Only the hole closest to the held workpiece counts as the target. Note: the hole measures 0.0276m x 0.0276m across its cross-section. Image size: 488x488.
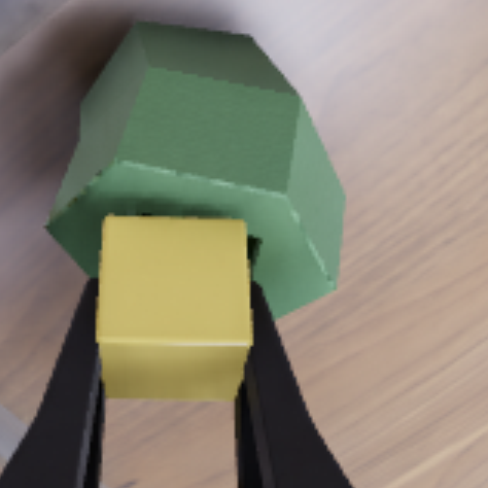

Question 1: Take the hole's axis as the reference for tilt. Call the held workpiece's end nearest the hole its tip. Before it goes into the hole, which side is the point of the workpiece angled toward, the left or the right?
It's angled toward the left.

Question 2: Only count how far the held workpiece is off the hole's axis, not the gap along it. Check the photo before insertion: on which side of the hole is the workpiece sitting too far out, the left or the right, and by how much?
The left, 3.5 mm

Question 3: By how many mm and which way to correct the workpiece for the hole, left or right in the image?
3.5 mm right

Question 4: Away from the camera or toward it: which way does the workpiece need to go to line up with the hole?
away

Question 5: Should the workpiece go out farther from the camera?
Yes

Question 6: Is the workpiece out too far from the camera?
No
